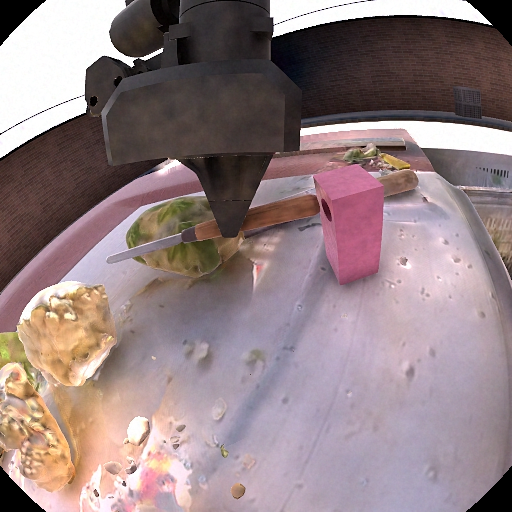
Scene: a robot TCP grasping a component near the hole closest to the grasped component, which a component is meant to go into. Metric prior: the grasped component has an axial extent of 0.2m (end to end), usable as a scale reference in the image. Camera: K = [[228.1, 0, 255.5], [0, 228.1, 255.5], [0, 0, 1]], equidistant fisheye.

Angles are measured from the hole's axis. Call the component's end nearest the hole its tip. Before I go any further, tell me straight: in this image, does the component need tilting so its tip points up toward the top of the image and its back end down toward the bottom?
Yes
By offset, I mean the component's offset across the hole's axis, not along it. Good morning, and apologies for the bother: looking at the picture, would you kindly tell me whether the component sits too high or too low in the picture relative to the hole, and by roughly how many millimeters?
Too high, by 6.4 mm
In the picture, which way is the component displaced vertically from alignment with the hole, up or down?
Up
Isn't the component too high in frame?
Yes
